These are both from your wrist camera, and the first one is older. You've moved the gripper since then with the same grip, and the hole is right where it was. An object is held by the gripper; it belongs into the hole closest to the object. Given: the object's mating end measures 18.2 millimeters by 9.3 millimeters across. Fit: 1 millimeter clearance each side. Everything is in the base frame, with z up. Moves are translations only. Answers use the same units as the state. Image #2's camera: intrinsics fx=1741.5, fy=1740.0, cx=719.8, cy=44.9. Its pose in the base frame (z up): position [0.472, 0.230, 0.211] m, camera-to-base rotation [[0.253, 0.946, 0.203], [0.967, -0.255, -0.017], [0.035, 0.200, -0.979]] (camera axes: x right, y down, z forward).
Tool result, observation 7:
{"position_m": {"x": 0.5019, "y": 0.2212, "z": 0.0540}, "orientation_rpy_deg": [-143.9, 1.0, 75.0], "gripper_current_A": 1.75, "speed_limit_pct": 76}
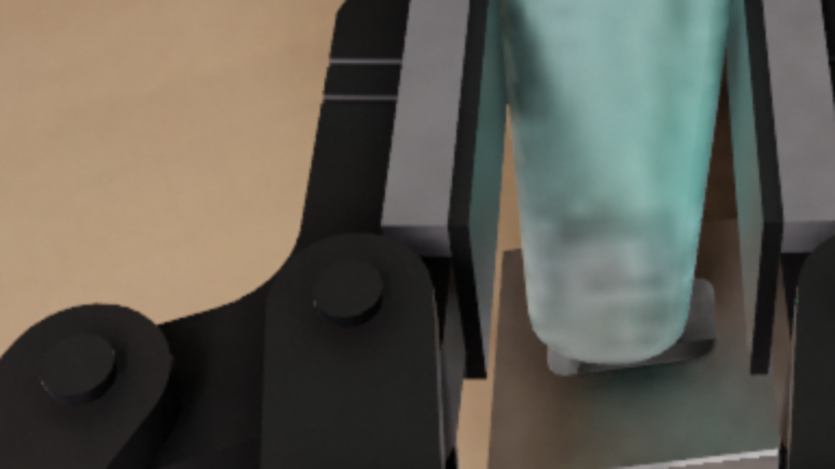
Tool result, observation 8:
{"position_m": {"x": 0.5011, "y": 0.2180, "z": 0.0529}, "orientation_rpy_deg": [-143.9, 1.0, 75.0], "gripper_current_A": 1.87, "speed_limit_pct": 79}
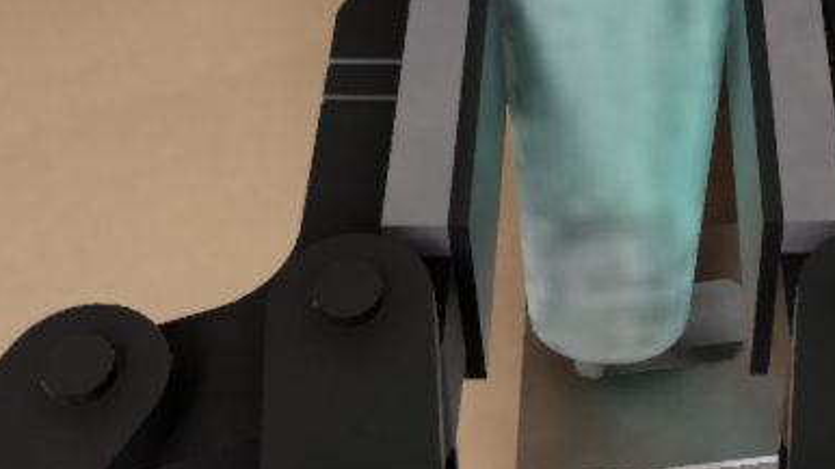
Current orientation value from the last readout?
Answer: [-143.9, 1.0, 75.0]
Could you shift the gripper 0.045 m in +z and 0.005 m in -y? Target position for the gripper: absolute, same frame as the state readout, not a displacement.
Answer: {"x": 0.5011, "y": 0.2130, "z": 0.0979}
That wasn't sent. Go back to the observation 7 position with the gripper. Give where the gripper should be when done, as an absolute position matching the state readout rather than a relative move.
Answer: {"x": 0.5019, "y": 0.2212, "z": 0.0540}
